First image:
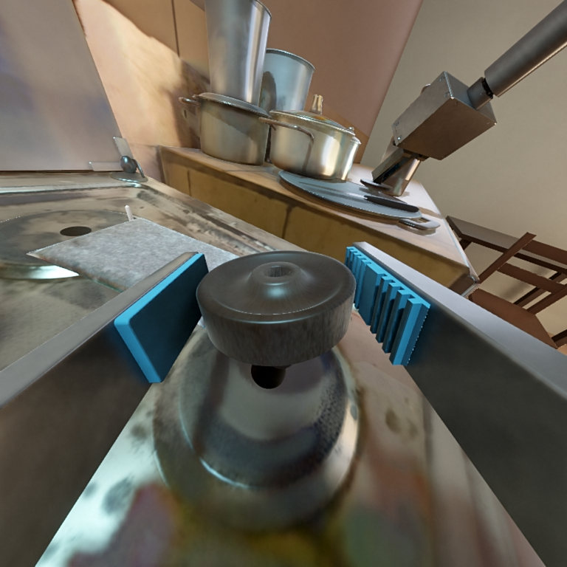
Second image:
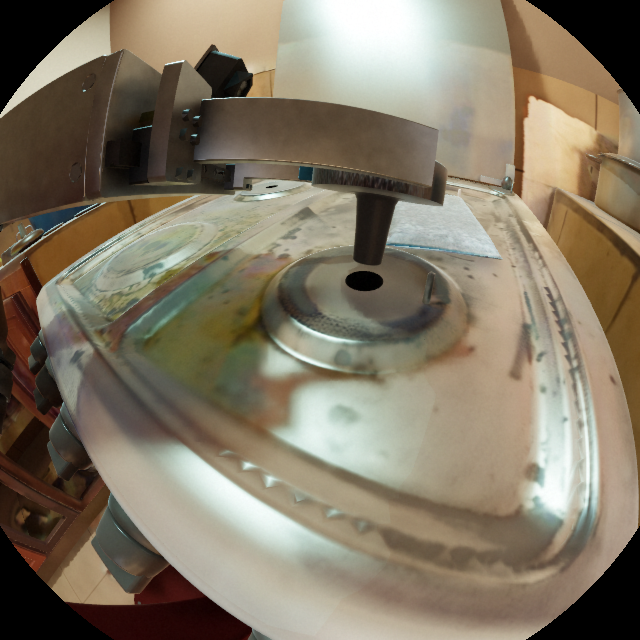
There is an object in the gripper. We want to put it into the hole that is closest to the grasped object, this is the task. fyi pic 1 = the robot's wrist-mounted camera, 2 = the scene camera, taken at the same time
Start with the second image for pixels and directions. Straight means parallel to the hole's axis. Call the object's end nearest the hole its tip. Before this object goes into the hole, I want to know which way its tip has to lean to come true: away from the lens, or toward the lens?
Away from the lens
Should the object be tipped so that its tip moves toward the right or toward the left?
Its tip should move toward the right.
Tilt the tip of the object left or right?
Right
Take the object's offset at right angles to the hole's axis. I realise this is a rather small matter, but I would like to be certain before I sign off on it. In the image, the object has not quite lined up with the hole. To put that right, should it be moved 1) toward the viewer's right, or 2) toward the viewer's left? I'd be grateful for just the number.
2
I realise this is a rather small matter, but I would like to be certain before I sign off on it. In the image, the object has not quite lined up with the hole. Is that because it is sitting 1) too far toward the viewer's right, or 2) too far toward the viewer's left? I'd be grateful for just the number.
1
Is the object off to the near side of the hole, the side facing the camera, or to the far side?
near
